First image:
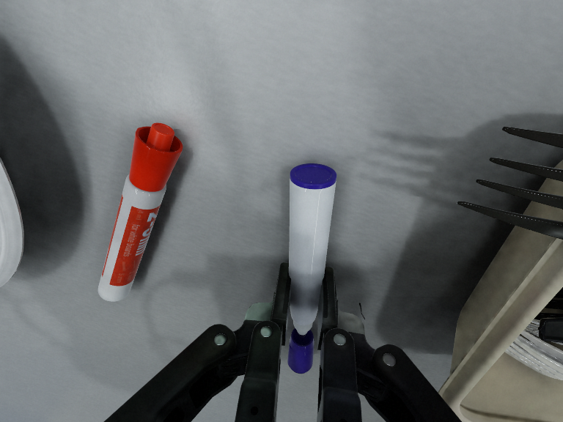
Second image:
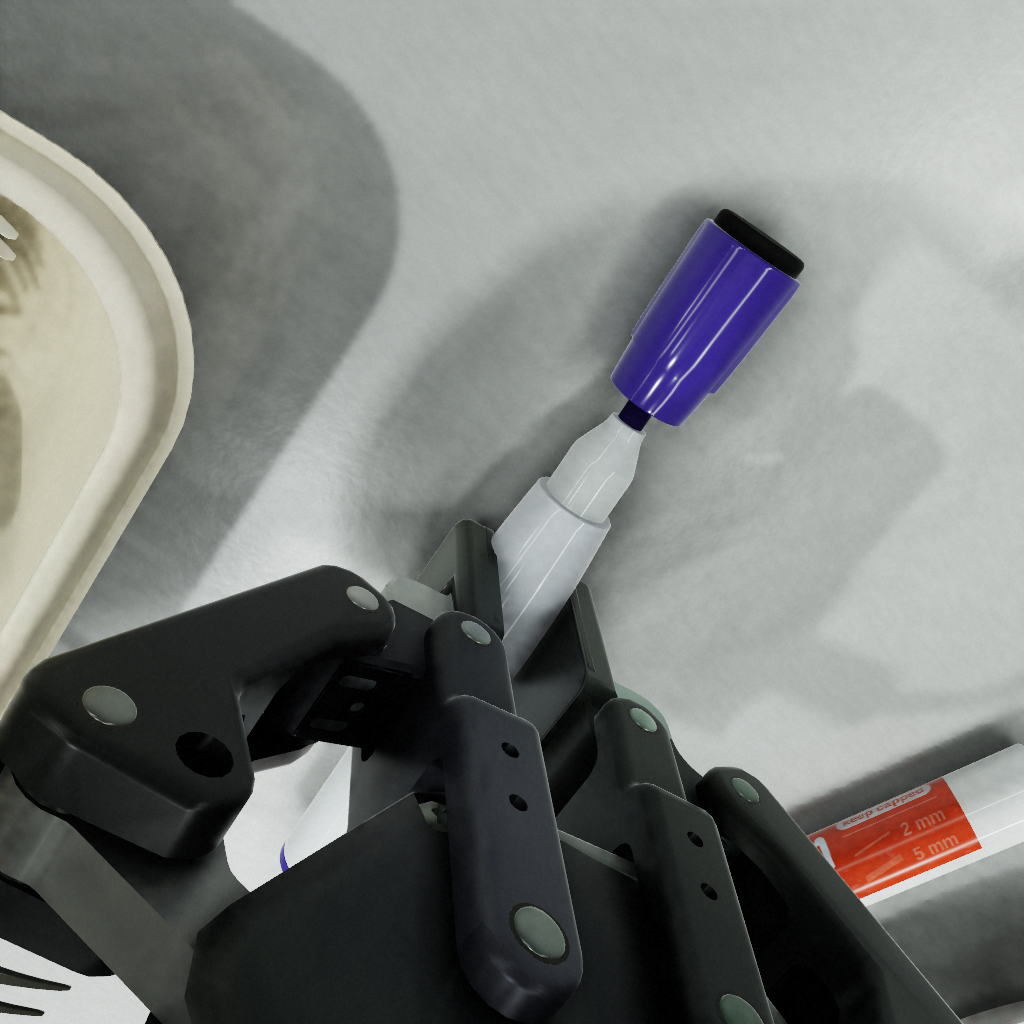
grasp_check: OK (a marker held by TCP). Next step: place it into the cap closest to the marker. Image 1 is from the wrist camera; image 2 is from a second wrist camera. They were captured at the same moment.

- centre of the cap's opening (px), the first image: x=302, y=335
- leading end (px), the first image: x=302, y=335
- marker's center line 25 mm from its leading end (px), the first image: x=304, y=312
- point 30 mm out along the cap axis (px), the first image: x=304, y=306
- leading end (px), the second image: x=644, y=401
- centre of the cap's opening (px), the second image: x=645, y=401
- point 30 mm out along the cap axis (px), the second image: x=547, y=536
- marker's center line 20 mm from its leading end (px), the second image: x=579, y=495
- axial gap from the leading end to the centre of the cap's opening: 0.2 mm
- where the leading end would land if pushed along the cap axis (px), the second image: x=644, y=400
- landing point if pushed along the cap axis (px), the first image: x=302, y=335
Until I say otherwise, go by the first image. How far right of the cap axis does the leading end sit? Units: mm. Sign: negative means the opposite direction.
0.2
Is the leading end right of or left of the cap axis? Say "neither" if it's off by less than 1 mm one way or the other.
neither
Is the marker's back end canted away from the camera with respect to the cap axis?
no
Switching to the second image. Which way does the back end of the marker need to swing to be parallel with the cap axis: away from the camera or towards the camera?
away
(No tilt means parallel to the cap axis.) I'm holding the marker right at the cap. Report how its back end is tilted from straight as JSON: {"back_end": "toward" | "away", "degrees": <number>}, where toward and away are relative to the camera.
{"back_end": "toward", "degrees": 2}
